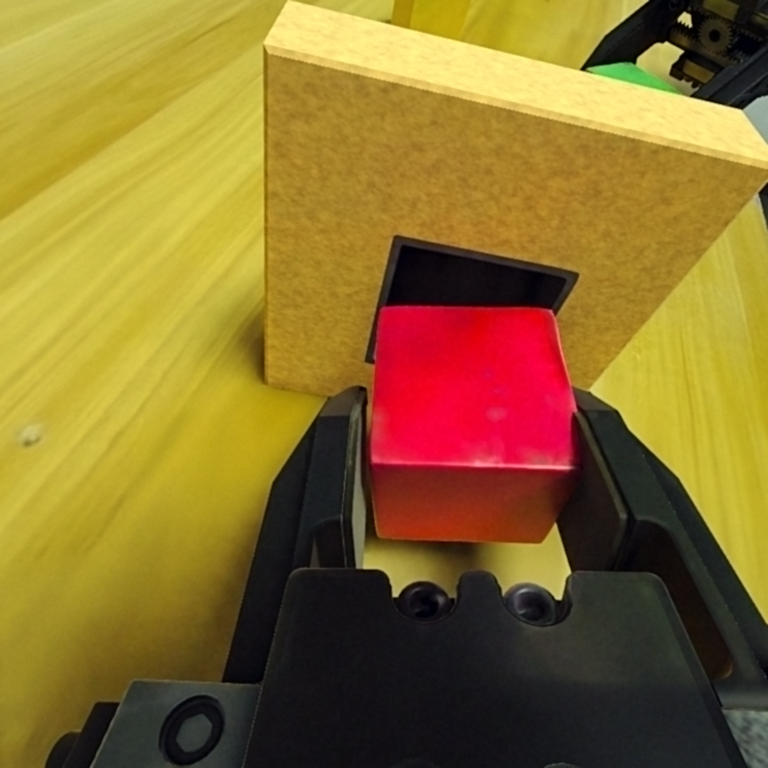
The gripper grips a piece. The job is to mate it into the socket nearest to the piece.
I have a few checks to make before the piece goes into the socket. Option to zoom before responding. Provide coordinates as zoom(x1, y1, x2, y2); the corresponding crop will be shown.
zoom(290, 190, 670, 570)
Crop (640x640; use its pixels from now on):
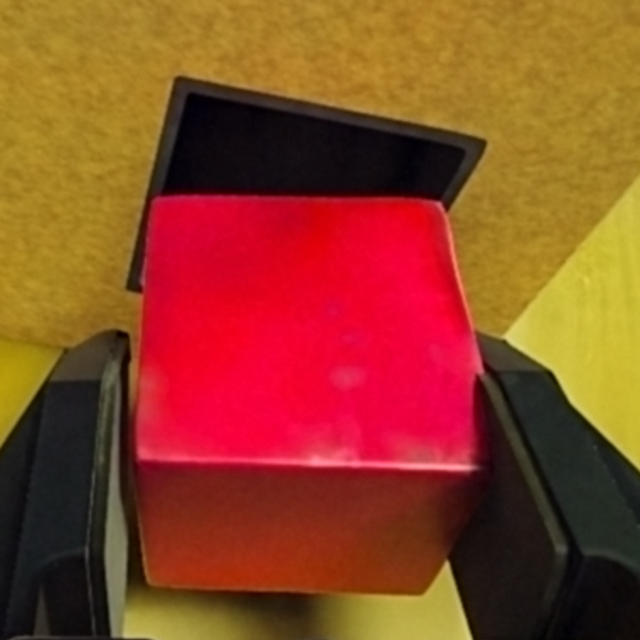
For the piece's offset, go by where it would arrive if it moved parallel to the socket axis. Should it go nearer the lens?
Yes
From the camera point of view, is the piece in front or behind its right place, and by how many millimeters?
Behind, 4 mm
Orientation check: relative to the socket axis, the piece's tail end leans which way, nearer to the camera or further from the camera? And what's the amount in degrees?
2° further
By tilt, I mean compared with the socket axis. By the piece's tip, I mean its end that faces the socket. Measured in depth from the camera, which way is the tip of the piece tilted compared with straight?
Toward the camera
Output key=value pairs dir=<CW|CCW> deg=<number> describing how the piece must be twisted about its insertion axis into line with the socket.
dir=CW deg=12
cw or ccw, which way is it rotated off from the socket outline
ccw
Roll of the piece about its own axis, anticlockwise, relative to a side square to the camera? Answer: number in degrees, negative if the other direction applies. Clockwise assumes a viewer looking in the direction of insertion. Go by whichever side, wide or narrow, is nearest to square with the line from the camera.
-7
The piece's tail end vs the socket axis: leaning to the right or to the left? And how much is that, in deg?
1° right
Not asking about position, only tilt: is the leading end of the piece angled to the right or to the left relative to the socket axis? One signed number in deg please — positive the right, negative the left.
-1
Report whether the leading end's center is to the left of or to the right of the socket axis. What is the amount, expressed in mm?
1 mm left
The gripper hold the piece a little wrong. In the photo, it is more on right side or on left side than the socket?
Left side
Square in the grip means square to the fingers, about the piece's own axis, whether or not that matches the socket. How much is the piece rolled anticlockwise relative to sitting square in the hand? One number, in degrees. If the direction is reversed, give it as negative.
-2
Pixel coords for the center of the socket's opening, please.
(287, 224)
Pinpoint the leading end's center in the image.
(284, 288)
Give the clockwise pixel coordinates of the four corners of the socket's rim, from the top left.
(187, 91), (473, 148), (363, 325), (137, 285)
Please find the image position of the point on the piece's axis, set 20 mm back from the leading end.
(290, 404)
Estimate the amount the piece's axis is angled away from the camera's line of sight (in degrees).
52
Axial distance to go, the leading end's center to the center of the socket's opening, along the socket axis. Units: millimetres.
10 mm
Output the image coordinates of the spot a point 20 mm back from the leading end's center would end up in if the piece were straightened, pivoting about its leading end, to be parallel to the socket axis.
(286, 401)
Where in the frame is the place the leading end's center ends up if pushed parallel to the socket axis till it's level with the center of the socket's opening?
(283, 241)
